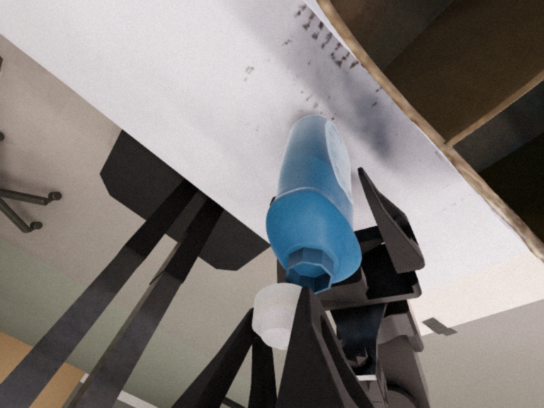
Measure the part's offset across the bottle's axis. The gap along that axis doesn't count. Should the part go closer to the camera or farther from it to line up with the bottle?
Closer
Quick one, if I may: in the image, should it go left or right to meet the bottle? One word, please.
right
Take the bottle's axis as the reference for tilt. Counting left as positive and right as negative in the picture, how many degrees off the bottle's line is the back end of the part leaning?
-9°
